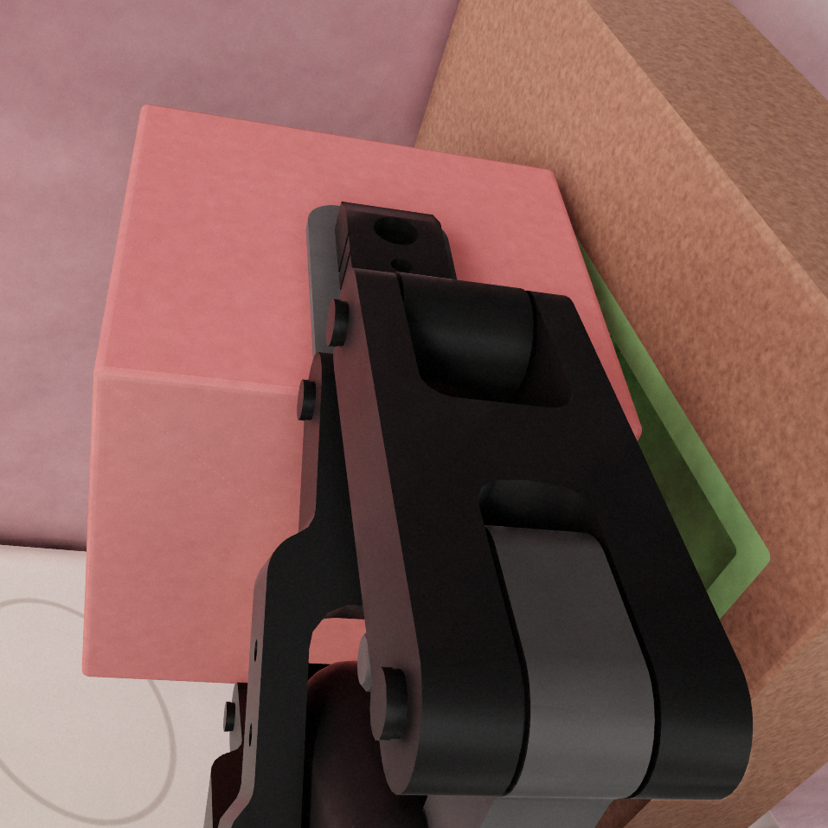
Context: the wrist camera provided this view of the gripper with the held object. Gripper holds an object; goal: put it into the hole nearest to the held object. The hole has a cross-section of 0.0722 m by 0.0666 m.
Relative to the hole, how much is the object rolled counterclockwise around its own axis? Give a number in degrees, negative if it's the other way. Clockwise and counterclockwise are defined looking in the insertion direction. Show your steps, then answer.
Across its leading end, its midline runs from (469, 553) to (594, 281)
Matched to the hole, that would run from (468, 550) to (595, 283)
So it's rolled about 1° counterclockwise
So: 1
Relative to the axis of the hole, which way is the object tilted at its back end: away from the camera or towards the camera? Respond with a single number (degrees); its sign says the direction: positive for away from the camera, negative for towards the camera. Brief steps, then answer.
If it were straight, the object would be seen about 61° from end-on
It's seen about 70° from end-on
Its back end leans 70 - 61 = 9° away from the camera, so its leading end points towards the camera
So: 9
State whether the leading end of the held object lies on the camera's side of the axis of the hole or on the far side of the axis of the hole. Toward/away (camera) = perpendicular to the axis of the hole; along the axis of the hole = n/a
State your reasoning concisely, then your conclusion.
Leading end at (523, 435), hole at (561, 520)
Gap along the axis ≈ 9.9 mm
Pushed straight in, it lands at (570, 433)
Its miss has a component of 14.7 px towards the camera
Scale that way ≈ 2.78 px/mm
Offset = 14.7 / 2.78 = 5.3 mm
So: Camera's side
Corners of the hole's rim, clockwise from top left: (566, 259), (738, 551), (557, 771), (452, 501)
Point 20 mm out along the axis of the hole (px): (466, 527)
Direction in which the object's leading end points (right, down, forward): [0.97, 0.10, 0.21]
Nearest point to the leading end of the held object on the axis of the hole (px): (515, 524)
